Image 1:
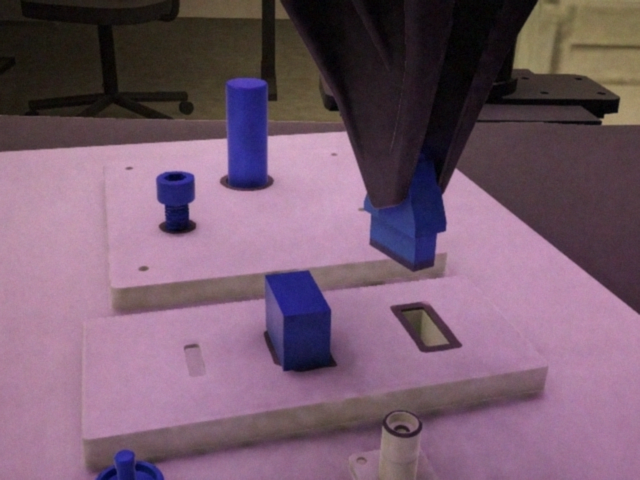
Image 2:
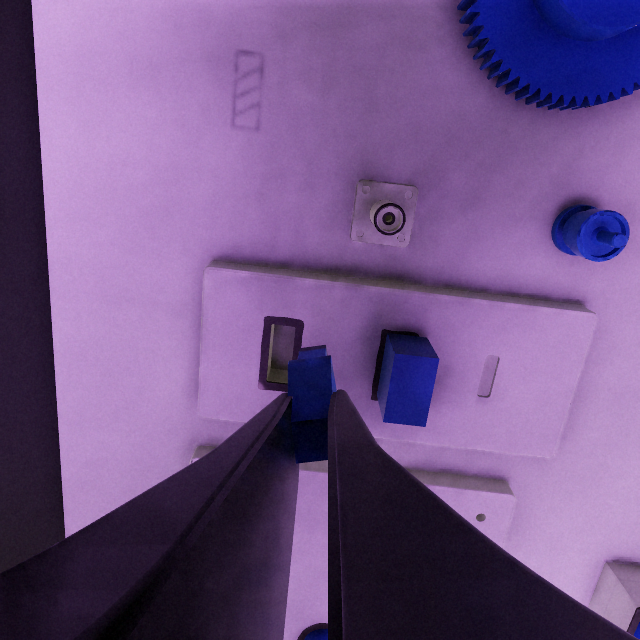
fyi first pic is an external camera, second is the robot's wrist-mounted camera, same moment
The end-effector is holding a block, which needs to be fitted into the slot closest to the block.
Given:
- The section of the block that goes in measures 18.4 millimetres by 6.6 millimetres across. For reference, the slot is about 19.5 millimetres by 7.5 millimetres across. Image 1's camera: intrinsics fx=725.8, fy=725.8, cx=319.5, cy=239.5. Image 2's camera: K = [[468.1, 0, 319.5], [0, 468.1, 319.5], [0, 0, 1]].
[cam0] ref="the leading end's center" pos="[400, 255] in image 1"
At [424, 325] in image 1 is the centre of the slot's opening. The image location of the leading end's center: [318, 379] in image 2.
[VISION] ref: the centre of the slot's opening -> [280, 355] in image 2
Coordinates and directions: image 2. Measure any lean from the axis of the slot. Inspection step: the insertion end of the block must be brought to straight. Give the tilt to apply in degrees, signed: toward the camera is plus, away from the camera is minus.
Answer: -2°

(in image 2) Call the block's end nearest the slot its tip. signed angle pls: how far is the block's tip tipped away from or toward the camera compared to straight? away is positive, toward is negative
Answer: -2°
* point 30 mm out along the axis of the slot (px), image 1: [435, 229]
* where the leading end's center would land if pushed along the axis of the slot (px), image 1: [392, 342]

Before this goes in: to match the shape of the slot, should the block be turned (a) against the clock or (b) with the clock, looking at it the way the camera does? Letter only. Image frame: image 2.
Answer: b
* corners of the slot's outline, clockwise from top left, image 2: [271, 323], [295, 326], [289, 385], [265, 382]
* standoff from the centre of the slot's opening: 26.5 mm
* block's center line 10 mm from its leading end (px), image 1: [403, 218]
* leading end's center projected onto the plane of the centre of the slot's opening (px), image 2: [321, 342]
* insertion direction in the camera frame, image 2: [0.03, -0.31, 0.95]
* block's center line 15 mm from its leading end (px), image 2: [316, 411]
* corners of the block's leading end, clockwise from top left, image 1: [369, 244], [389, 239], [434, 266], [413, 272]
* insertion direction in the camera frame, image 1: [-0.03, 0.90, 0.44]
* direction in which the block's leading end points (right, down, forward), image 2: [0.03, -0.34, 0.94]

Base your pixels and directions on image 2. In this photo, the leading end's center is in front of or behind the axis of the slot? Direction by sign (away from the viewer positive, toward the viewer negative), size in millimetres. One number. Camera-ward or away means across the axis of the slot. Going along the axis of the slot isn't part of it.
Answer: -6.4

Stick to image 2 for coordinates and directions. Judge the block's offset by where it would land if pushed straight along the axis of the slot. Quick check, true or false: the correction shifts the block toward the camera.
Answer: False

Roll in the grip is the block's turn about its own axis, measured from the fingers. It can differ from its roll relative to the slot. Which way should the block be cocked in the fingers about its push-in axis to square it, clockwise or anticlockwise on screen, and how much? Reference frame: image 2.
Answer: clockwise, 4°

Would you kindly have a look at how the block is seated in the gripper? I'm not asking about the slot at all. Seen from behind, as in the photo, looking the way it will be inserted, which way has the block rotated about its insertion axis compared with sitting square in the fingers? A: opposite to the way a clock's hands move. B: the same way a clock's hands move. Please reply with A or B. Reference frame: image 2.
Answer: A
